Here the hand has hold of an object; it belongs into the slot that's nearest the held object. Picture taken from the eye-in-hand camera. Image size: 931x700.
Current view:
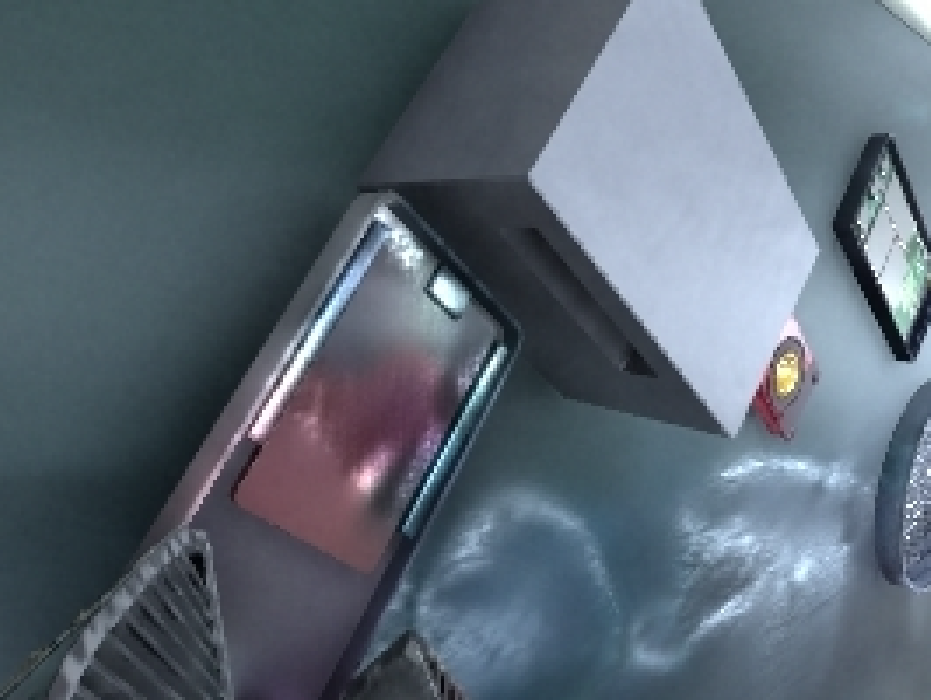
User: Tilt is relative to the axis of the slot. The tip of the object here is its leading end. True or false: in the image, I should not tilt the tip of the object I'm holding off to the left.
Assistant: True
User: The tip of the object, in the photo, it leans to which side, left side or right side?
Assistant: left
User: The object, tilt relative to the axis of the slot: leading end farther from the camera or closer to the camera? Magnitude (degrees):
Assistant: 1° farther
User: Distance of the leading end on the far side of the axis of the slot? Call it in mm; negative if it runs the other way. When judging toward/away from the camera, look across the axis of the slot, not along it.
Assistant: -2.4
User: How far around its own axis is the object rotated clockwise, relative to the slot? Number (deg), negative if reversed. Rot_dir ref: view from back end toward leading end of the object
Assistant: +2
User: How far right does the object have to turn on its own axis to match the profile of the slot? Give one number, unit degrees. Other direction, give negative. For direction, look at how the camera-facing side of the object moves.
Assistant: -2
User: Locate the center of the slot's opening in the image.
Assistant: x=583, y=308
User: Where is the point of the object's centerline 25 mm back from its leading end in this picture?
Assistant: x=394, y=368
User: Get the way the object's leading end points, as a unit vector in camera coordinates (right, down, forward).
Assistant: [0.47, -0.84, 0.27]
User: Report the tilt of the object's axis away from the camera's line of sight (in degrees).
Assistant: 67
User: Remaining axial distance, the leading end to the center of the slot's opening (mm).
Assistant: 6.4 mm
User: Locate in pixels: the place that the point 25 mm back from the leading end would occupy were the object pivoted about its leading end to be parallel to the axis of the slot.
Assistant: x=390, y=366
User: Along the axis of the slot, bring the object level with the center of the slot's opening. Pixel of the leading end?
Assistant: x=467, y=238
